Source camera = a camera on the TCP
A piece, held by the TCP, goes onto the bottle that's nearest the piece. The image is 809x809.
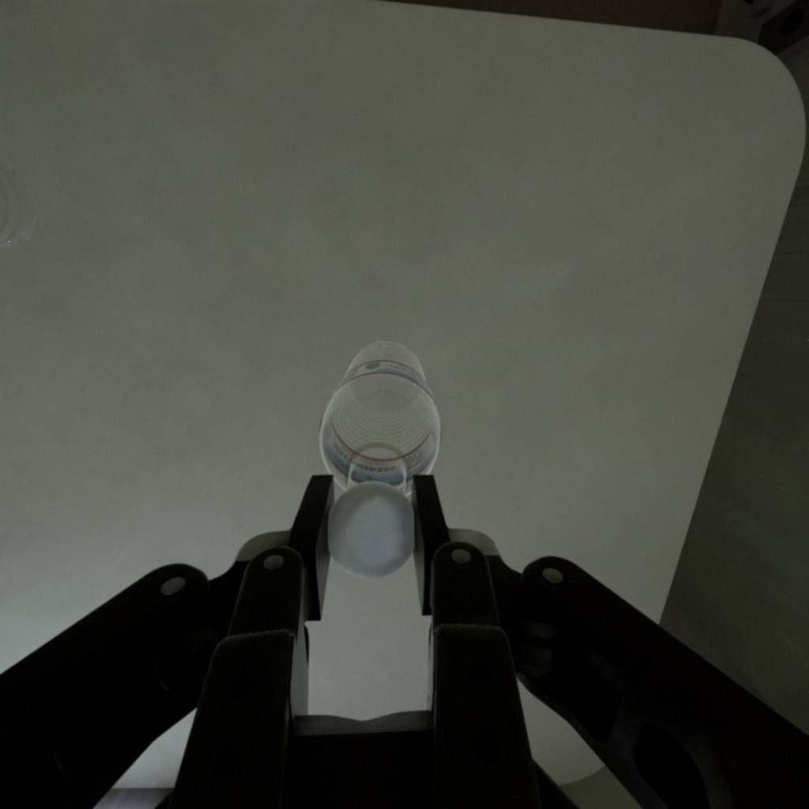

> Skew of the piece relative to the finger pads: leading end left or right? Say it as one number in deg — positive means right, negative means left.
1

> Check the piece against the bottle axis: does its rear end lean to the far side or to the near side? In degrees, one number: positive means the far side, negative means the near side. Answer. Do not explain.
-27

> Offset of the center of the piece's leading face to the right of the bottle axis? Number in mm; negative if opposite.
-0.6
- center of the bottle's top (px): (376, 486)
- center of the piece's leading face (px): (372, 525)
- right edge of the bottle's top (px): (405, 488)
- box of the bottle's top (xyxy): [348, 460, 405, 511]
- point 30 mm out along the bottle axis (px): (373, 534)
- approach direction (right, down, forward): [-0.04, -0.30, 0.95]
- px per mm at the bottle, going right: 2.6
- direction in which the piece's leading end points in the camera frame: [-0.06, 0.16, 0.99]
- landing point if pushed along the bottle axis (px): (375, 486)
